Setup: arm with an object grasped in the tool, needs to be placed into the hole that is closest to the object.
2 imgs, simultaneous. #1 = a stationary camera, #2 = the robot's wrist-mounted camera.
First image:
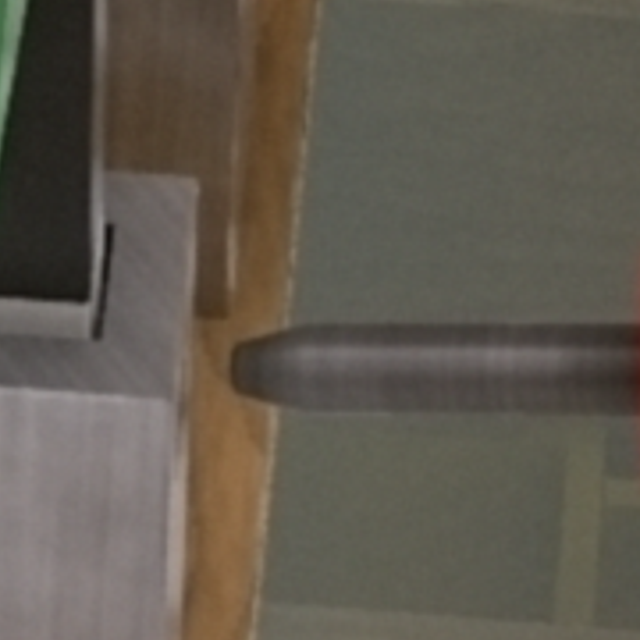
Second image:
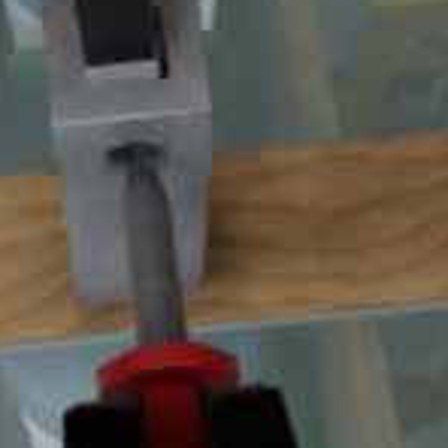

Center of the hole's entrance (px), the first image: (179, 413)
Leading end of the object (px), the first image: (232, 369)
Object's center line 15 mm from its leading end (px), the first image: (464, 368)
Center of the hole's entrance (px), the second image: (134, 157)
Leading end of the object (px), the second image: (140, 167)
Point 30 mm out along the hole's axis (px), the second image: (161, 389)
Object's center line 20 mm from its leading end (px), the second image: (159, 315)
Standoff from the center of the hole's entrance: 3.3 mm
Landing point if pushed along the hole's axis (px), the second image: (137, 143)
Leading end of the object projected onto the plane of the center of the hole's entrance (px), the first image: (181, 365)
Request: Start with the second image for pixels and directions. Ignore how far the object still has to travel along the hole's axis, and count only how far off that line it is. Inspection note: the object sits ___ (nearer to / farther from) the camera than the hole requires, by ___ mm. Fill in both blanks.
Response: Nearer to, 4.1 mm
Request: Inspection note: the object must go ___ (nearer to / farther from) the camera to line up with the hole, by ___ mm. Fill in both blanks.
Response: Farther from, 4.1 mm
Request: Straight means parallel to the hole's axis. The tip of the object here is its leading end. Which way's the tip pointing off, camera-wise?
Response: Away from the camera.
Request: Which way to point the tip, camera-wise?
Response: Toward the camera.
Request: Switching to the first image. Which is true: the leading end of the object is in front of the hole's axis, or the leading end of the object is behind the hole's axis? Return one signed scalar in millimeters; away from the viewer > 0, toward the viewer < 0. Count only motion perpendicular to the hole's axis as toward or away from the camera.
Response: -2.7
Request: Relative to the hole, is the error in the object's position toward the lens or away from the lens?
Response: Toward the lens
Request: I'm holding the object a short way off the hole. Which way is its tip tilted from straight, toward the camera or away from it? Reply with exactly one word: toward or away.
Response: away
